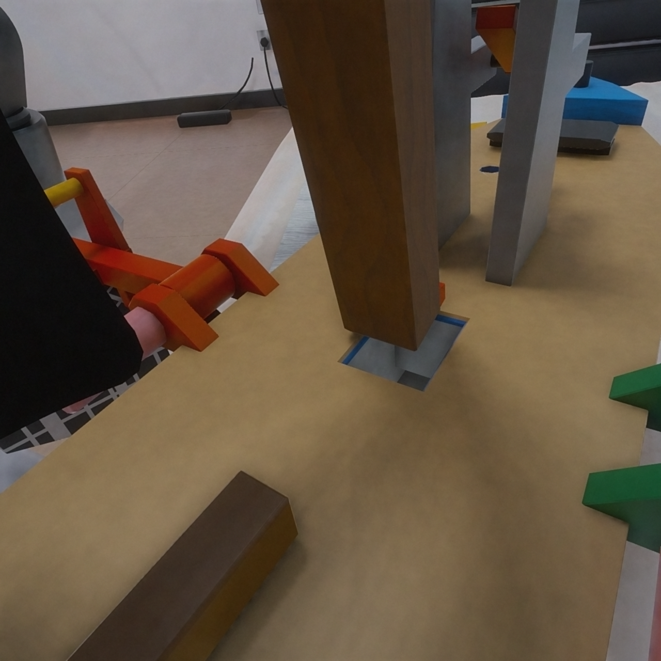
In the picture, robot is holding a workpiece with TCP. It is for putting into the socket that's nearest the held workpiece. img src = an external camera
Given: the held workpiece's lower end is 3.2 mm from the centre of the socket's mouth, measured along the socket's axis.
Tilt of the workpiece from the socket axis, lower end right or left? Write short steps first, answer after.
Lower end at (397, 315)
50 mm back along its center line: (375, 151)
If it were straight, that would be at (392, 133)
The difference has a component of 16.6 px left
At about 4.75 px/mm, that's 16.6 / 4.75 = 3.5 mm
Its upper end leans asin(3.5 / 50) = 4° that way, so its lower end points right
Answer: right

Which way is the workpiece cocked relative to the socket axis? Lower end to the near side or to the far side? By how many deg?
far side, 10°

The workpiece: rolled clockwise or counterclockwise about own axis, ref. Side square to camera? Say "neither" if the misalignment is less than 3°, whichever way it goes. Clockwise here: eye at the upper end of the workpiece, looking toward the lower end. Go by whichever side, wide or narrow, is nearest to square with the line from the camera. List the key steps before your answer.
Across its lower end, its midline runs from (364, 306) to (433, 325)
Square to the camera, that would run from (359, 320) to (435, 310)
So it's rolled about 31° clockwise
Answer: clockwise

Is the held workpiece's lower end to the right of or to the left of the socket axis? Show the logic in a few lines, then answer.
Lower end at (397, 315), socket at (405, 339)
Gap along the axis ≈ 3.2 mm
Pushed straight in, it lands at (397, 324)
Its miss has a component of 8.0 px left
Scale that way ≈ 3.6 px/mm
Offset = 8.0 / 3.6 = 2.2 mm
Answer: left

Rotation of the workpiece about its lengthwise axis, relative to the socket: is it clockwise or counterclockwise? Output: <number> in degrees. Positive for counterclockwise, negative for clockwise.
0

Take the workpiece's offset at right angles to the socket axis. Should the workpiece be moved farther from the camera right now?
No

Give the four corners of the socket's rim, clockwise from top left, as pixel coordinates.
(391, 298), (468, 318), (423, 390), (338, 361)

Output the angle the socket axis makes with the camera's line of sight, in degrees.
50°

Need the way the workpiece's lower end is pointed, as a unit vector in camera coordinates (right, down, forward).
[0.19, 0.66, 0.73]

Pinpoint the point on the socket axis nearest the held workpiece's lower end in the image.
(405, 330)
